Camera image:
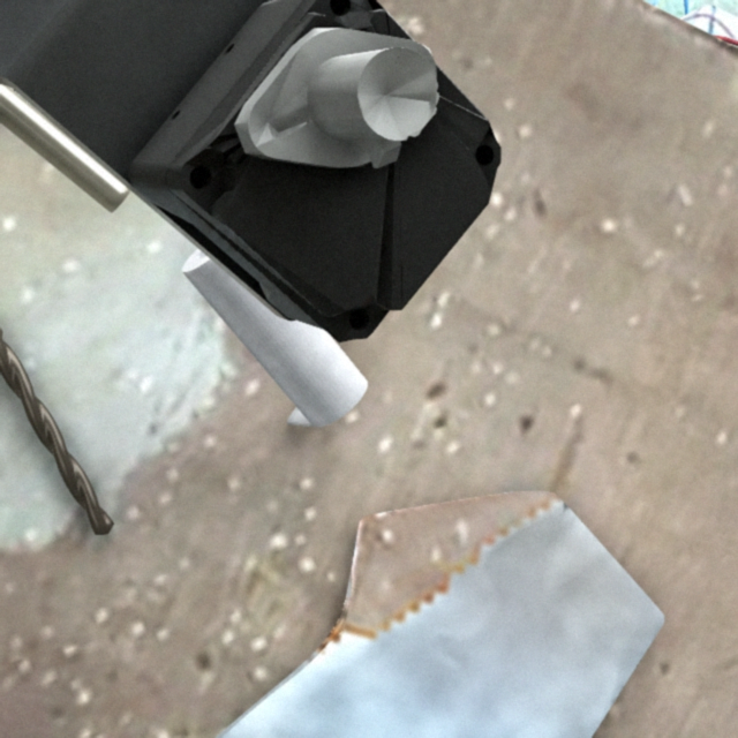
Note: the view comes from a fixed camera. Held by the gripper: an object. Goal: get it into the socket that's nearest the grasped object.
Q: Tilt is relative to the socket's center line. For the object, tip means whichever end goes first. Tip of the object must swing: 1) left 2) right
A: 1

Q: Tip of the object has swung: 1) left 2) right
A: 2

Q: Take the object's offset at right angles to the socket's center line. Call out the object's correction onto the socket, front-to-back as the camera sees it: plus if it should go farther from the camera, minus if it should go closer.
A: +5 mm

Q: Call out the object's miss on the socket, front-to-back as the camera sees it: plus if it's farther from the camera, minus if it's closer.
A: -5 mm
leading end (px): (121, 200)
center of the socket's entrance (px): (211, 247)
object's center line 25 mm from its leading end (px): (14, 113)
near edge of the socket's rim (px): (213, 250)
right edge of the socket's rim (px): (225, 236)
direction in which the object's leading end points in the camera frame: [0.72, 0.60, 0.34]
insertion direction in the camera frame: [0.58, 0.72, 0.37]
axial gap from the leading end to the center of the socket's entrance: 19 mm
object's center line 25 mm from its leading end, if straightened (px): (32, 95)
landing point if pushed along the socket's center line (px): (185, 276)
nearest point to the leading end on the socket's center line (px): (149, 173)
